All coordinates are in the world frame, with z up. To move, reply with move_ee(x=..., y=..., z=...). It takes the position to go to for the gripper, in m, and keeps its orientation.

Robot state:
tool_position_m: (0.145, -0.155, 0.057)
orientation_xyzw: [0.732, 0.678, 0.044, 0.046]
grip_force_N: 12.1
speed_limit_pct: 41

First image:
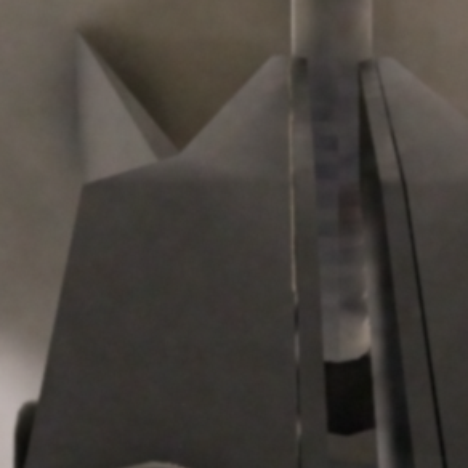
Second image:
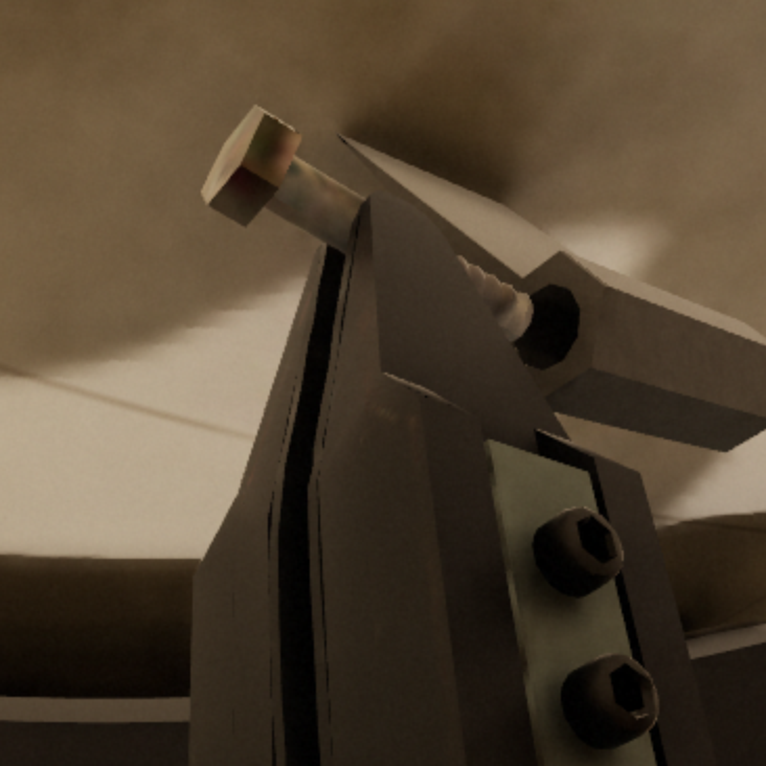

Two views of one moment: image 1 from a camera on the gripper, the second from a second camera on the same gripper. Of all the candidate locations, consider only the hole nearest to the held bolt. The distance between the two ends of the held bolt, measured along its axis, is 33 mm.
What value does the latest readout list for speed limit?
41%
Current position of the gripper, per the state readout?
(0.145, -0.155, 0.057)
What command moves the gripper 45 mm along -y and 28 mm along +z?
move_ee(x=0.145, y=-0.200, z=0.085)
